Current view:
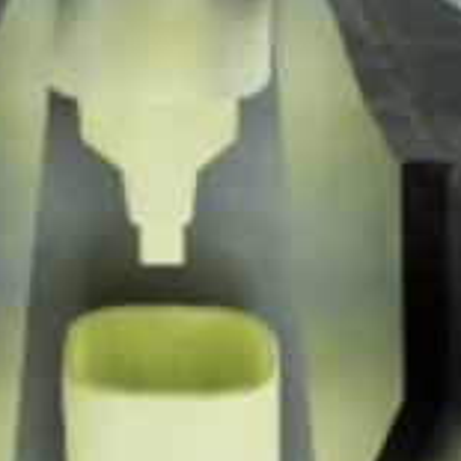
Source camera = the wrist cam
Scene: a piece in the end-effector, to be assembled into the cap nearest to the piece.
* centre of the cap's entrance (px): (169, 349)
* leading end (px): (161, 261)
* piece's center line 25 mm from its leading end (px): (156, 48)
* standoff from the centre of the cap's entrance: 12 mm
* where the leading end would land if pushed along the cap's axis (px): (165, 359)
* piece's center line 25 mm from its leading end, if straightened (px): (154, 45)

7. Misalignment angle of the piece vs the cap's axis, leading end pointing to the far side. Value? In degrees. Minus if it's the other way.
1.1

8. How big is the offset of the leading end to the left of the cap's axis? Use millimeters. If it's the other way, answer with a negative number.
1

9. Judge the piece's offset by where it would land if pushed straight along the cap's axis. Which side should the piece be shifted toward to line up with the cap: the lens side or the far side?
the far side
